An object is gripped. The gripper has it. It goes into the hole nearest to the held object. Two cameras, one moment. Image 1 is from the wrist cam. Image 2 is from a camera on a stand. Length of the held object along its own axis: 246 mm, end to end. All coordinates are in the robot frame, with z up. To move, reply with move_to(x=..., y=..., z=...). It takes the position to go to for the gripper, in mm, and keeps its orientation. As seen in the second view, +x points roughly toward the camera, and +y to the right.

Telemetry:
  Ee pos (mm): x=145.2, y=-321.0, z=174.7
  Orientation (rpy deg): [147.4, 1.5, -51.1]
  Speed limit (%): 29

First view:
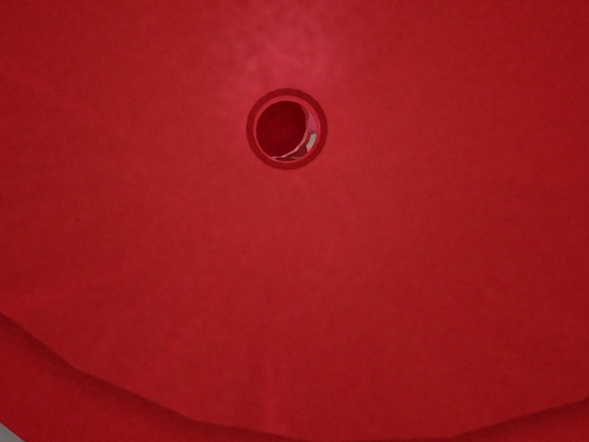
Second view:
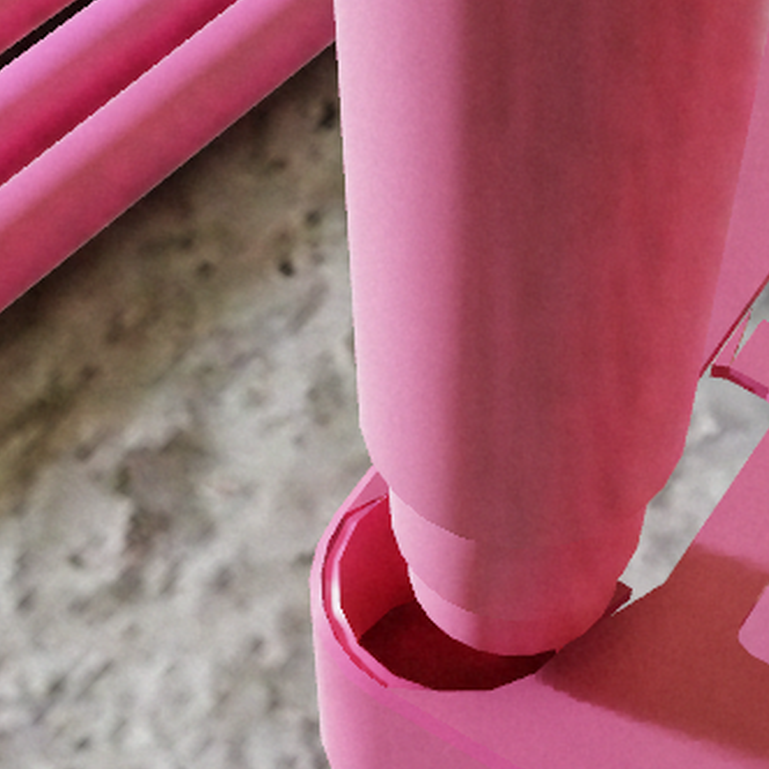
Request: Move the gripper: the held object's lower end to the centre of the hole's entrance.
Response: move_to(x=145.5, y=-325.4, z=171.7)
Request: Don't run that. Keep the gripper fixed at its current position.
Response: move_to(x=145.2, y=-321.0, z=174.7)
